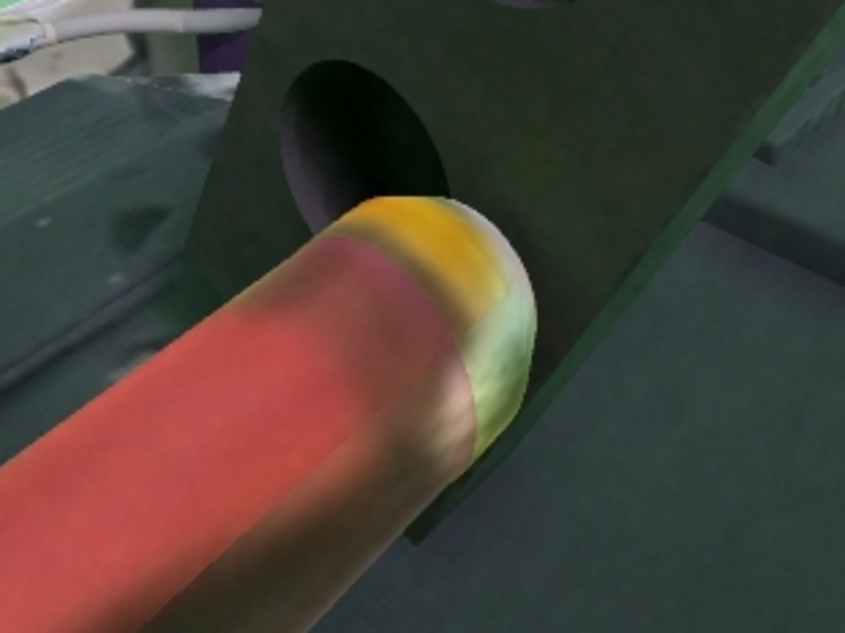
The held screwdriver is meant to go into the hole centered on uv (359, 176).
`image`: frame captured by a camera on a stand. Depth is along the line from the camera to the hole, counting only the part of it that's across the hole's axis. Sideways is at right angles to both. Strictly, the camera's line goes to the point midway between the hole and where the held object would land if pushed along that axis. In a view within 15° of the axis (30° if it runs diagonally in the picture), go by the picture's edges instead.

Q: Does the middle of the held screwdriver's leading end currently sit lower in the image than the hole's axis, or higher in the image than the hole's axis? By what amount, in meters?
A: lower, 0.0170 m
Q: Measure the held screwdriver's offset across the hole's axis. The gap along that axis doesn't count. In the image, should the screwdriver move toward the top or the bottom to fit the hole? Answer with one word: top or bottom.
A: top
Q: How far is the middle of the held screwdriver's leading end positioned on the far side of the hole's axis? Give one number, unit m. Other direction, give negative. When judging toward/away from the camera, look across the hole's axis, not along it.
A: -0.0079
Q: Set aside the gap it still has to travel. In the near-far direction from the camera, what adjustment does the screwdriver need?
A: Move it farther from the camera.
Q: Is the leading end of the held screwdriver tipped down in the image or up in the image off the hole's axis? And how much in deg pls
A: up, 1 degree
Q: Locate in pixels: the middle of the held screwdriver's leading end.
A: [465, 280]
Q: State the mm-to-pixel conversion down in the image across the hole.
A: 8.0
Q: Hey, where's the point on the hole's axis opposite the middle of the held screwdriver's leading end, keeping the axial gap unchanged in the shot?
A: [354, 180]
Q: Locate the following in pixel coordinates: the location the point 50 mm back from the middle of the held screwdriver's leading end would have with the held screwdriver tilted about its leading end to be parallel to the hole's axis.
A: [114, 554]
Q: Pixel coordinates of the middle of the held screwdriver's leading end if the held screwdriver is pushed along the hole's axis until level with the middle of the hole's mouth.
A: [470, 276]
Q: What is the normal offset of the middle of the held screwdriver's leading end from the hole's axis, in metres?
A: 0.0188 m
